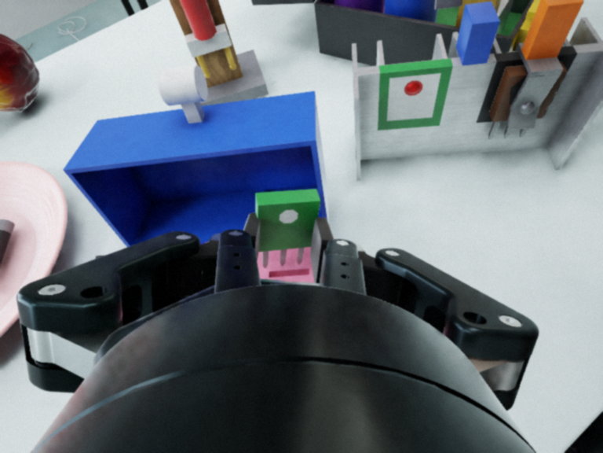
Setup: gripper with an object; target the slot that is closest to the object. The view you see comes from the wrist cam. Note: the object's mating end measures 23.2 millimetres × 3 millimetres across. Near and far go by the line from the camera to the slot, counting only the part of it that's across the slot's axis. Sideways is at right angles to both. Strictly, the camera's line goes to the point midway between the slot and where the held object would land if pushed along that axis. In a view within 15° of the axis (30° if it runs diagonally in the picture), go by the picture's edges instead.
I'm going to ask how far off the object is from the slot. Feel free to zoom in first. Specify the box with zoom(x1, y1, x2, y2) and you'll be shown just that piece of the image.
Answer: zoom(200, 170, 330, 300)
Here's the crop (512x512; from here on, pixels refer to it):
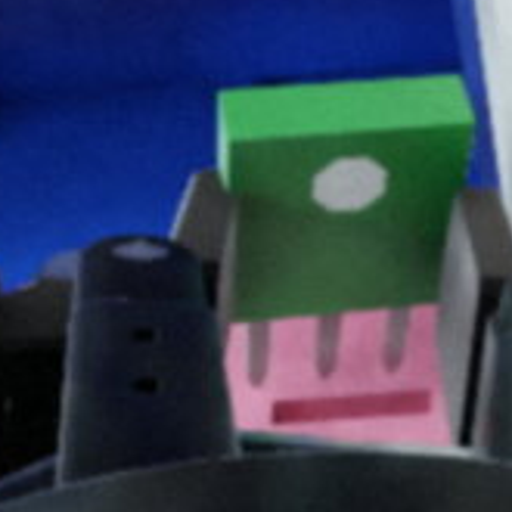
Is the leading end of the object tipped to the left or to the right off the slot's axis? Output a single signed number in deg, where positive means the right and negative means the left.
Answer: -17.1
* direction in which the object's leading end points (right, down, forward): [-0.09, 0.68, 0.72]
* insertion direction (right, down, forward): [0.15, 0.52, 0.84]
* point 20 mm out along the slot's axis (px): x=325, y=348
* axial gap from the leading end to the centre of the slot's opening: 11.0 mm
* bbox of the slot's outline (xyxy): [271, 390, 430, 424]
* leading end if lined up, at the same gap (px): x=337, y=376
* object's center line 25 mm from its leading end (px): x=333, y=265
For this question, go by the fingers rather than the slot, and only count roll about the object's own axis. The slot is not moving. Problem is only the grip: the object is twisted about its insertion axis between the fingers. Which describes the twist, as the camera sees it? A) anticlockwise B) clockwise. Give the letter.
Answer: A
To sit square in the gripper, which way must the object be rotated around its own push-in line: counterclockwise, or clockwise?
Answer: It must be rotated clockwise, by 12.6 degrees.
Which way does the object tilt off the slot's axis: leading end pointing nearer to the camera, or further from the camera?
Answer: nearer
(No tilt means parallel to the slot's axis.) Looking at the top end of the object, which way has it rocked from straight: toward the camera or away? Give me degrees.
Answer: Away from the camera, 5.4°
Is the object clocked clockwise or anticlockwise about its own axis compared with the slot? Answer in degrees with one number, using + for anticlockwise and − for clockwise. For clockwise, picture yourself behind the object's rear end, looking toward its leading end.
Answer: 11.4
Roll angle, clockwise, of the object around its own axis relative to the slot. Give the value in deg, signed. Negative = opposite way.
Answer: -11.4
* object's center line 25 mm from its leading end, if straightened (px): x=287, y=296
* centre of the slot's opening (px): x=350, y=407
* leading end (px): x=323, y=378
